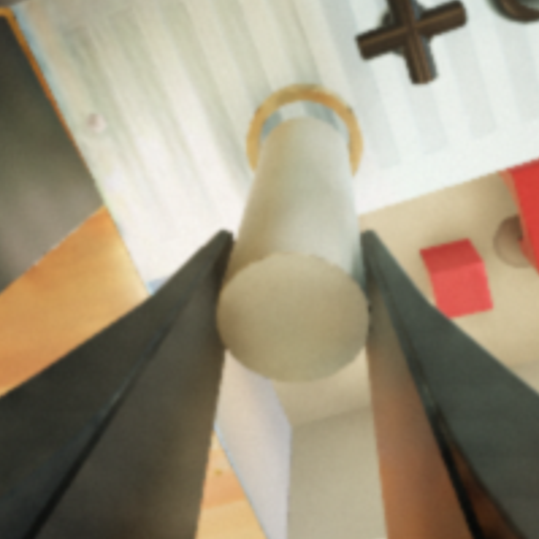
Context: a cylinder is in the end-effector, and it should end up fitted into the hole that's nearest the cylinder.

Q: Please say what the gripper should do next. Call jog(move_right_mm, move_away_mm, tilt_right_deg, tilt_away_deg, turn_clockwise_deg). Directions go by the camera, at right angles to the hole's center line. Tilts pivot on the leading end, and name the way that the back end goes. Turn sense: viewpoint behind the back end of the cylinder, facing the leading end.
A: jog(-0.2, -1.8, 0, -4, 0)

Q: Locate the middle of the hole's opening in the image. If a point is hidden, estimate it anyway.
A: (304, 147)

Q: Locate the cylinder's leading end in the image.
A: (304, 158)

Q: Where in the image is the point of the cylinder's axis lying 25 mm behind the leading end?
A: (302, 188)

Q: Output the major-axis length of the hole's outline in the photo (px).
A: 94

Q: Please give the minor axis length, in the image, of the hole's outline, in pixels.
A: 90

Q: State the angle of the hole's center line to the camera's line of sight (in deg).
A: 15

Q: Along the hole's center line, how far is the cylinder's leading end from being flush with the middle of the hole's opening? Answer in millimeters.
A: Unclear at this size: about 0 to 19 mm. A closer look would settle it.

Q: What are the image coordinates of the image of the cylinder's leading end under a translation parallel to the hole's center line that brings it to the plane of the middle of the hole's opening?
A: (304, 152)
